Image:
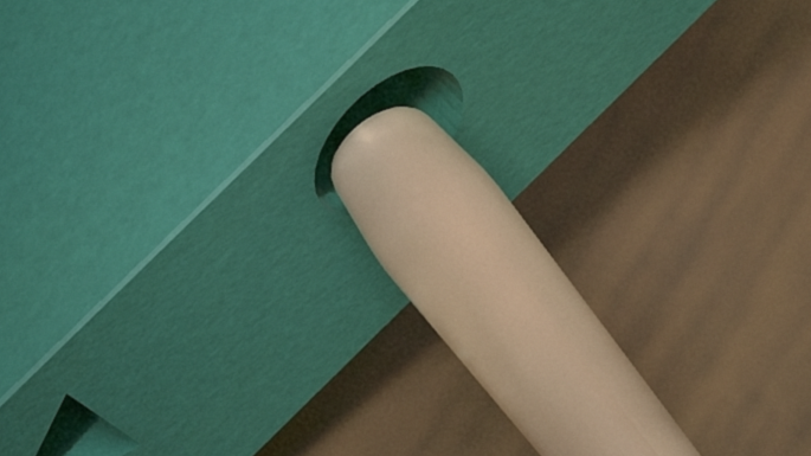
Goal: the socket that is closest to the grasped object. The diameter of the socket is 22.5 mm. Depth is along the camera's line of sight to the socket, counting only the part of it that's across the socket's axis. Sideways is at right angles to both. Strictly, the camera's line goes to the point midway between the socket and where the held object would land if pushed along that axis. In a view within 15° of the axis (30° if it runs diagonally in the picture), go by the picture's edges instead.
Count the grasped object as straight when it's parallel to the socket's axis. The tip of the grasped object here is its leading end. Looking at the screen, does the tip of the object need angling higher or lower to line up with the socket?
Lower

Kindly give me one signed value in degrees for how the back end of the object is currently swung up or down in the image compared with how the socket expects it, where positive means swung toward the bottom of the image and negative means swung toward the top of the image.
+6°

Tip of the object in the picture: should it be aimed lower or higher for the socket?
lower

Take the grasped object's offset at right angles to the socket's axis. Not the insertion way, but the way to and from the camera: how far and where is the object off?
7.0 mm too close to the camera

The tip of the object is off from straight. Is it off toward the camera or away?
toward

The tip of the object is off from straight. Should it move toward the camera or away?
away
